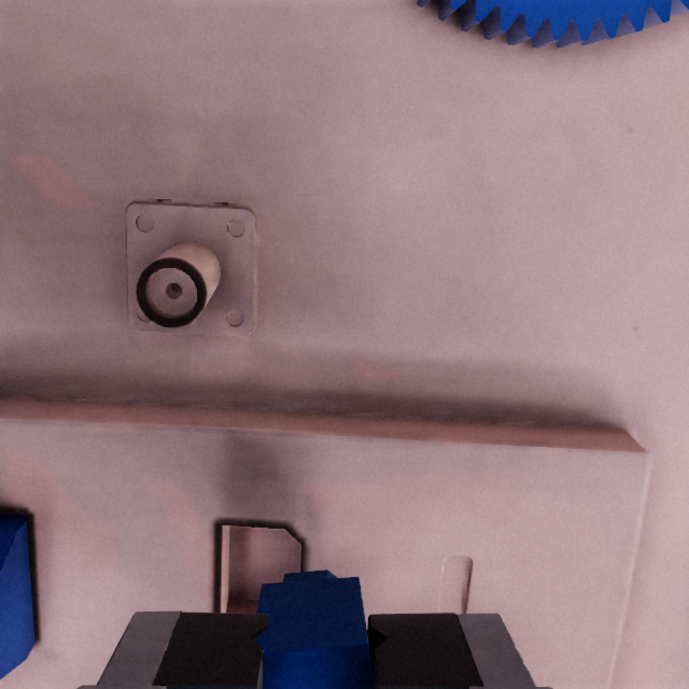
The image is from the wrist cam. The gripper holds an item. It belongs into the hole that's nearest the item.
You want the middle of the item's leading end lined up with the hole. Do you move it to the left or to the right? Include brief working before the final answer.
Leading end at (319, 630), hole at (259, 589)
Gap along the axis ≈ 9.3 mm
Pushed straight in, it lands at (319, 590)
Its miss has a component of 59.8 px to the right
Scale that way ≈ 6.92 px/mm
Offset = 59.8 / 6.92 = 8.6 mm
So: Left
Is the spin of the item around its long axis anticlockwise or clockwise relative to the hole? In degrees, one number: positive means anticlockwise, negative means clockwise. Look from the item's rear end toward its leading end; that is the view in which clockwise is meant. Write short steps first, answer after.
Across its leading end, its midline runs from (289, 633) to (348, 627)
Matched to the hole, that would run from (289, 629) to (348, 632)
So it's rolled about 8° anticlockwise
So: 8
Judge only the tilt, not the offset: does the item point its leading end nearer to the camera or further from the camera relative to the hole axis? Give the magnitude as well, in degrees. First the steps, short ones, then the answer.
If it were straight, the item would be seen about 36° from end-on
It's seen about 26° from end-on
Its rear end leans 36 - 26 = 10° nearer to the camera, so its leading end points further from the camera
So: 10 deg further
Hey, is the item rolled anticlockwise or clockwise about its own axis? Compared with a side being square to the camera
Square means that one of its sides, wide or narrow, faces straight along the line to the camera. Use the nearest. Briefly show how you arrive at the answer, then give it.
Across its leading end, its midline runs from (289, 633) to (348, 627)
Square to the camera, that would run from (289, 630) to (348, 630)
So it's rolled about 6° anticlockwise
So: Anticlockwise
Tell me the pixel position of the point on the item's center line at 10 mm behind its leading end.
(318, 669)
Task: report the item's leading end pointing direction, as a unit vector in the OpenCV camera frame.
[-0.03, -0.10, 0.99]
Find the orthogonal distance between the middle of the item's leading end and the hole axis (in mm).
8.7
